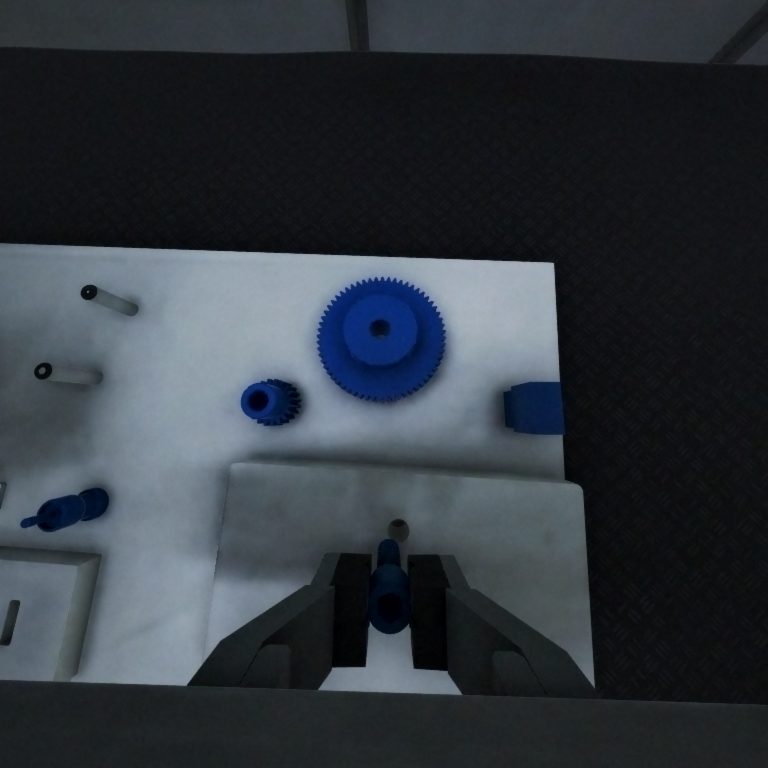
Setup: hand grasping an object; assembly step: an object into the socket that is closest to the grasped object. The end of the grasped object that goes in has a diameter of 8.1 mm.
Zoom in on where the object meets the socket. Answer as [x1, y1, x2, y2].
[320, 490, 460, 630]
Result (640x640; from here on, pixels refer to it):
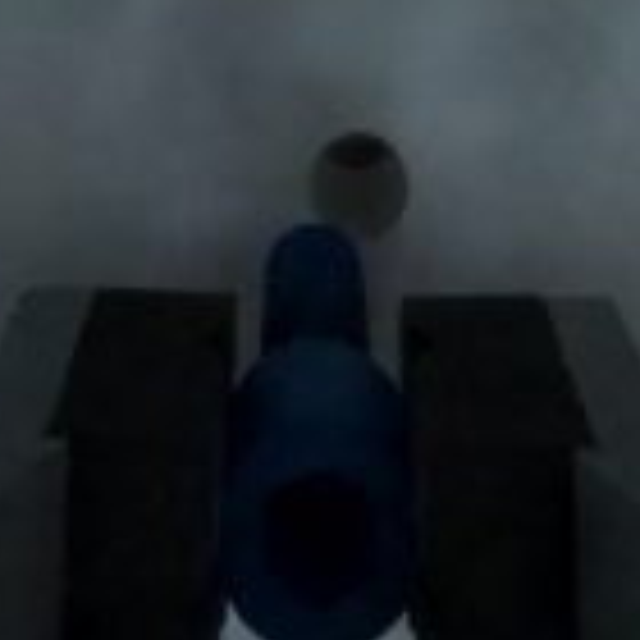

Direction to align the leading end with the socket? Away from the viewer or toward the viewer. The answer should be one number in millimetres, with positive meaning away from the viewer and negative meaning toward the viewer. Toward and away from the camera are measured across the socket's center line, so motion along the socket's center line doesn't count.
-3.7

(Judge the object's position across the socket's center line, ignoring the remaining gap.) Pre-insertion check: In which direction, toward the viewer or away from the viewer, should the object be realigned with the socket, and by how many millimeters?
Toward the viewer, 3.7 mm

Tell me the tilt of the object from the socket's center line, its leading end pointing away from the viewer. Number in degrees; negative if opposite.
0

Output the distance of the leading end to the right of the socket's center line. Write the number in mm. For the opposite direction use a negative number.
-4.2

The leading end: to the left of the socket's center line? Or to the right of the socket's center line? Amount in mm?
4.2 mm left
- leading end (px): [313, 271]
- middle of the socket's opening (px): [359, 187]
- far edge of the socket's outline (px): [361, 240]
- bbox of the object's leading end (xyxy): [264, 218, 362, 325]
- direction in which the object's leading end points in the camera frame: [0.01, 0.15, 0.99]

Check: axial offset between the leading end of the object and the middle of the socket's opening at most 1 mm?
no
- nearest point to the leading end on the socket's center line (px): [361, 223]
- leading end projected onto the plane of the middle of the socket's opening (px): [313, 232]
